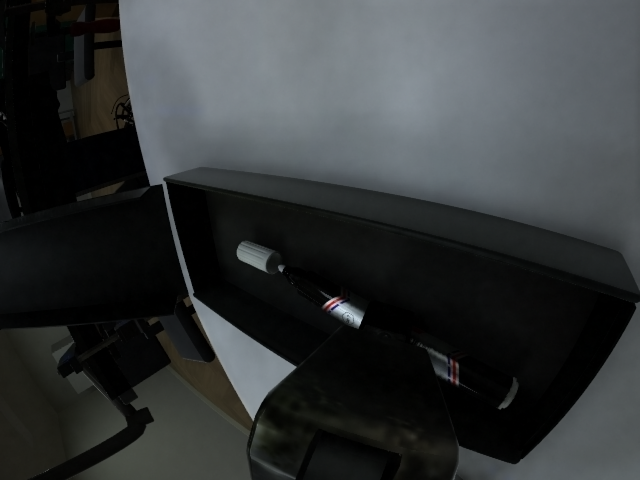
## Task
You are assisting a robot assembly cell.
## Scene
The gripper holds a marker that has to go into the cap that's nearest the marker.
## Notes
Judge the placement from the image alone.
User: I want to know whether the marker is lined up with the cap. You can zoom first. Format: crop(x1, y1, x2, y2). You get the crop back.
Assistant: crop(250, 210, 350, 310)
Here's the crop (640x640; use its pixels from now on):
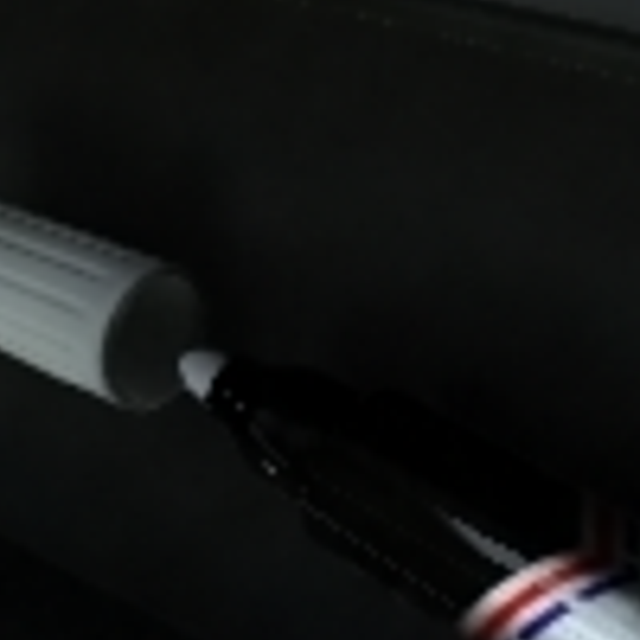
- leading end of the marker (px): (184, 358)
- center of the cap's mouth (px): (158, 339)
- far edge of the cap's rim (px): (197, 355)
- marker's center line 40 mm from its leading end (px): (540, 574)
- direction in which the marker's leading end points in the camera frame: [-0.77, -0.38, 0.51]
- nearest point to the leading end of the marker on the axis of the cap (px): (176, 346)
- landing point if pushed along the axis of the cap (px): (166, 351)
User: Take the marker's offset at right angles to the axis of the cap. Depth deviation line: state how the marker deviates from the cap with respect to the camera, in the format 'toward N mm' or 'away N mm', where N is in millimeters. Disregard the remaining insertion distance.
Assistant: away 2 mm
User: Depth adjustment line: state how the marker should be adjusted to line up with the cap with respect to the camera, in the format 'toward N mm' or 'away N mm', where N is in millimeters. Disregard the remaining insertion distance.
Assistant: toward 2 mm
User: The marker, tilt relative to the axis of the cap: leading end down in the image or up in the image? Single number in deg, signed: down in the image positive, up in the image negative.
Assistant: -8
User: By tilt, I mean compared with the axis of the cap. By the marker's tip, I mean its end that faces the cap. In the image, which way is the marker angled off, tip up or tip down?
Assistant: Tip up
